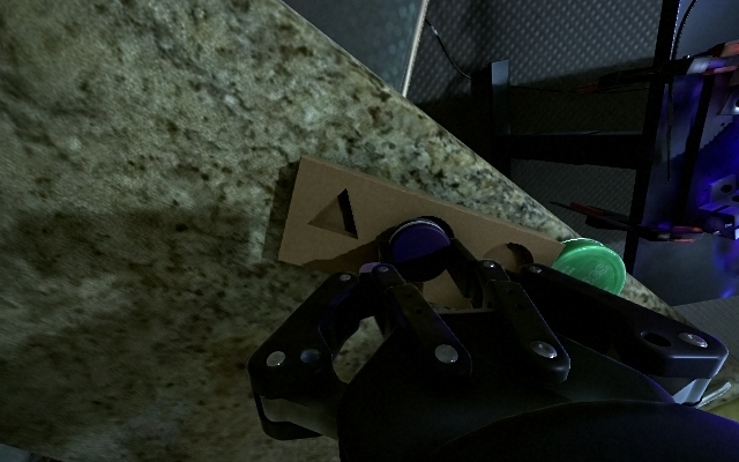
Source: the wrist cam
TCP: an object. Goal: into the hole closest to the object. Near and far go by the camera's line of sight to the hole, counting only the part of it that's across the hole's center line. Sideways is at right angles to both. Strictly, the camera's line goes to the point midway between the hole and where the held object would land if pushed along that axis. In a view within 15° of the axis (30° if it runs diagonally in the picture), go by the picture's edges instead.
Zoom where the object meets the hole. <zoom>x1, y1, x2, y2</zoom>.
<zoom>360, 160, 520, 320</zoom>
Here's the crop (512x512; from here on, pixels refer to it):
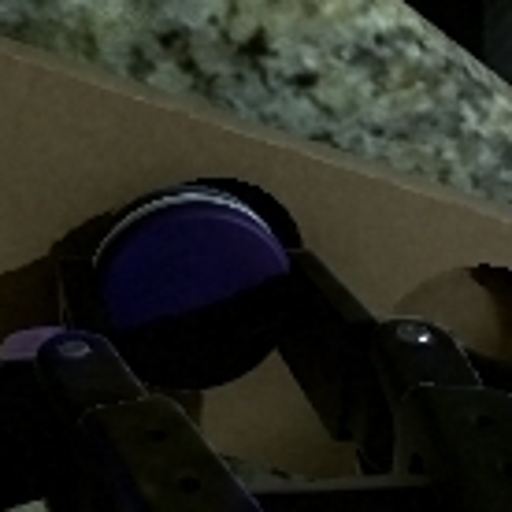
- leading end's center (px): x=179, y=275
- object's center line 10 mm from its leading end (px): x=189, y=296
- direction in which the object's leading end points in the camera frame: [-0.02, -0.34, 0.94]
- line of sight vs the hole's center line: 27 degrees
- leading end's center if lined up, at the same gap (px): x=208, y=271
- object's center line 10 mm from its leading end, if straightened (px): x=189, y=296
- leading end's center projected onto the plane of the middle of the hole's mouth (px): x=179, y=274
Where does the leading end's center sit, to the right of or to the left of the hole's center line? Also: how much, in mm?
left, 5.6 mm
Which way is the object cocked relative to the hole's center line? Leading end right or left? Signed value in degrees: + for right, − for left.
0
